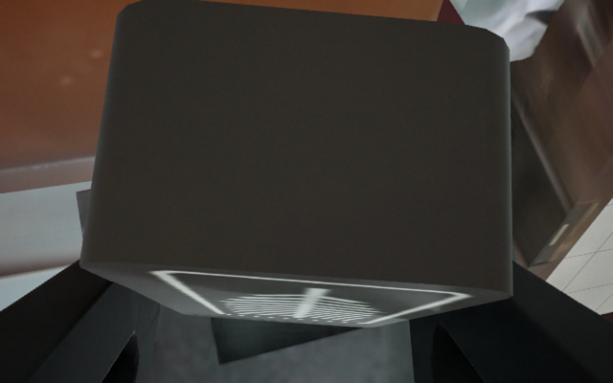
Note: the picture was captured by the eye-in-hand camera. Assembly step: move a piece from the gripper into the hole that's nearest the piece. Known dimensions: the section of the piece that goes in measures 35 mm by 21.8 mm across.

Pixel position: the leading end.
[283, 264]
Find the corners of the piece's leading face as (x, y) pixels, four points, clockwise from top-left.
[209, 203], [364, 214], [359, 327], [197, 316]
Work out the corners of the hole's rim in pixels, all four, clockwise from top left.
[191, 233], [379, 191], [418, 313], [219, 365]
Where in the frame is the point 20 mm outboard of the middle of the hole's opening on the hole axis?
[313, 244]
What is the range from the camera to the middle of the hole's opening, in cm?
12.8 cm
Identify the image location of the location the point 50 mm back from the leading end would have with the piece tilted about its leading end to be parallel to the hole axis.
[304, 158]
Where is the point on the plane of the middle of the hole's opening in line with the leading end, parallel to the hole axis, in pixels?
[282, 267]
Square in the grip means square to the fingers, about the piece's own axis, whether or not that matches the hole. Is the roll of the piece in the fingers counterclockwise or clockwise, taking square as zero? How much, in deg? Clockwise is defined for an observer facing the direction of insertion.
Clockwise, 1 degree
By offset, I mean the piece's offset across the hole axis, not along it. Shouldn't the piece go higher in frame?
No
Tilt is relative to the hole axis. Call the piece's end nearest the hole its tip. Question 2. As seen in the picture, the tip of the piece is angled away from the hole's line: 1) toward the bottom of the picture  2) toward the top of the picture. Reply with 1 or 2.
2
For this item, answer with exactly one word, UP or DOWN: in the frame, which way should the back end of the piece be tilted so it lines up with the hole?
UP
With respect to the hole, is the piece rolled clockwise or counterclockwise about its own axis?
Clockwise
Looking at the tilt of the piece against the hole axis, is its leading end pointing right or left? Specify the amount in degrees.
Right, 2 degrees
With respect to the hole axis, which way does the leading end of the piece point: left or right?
Right
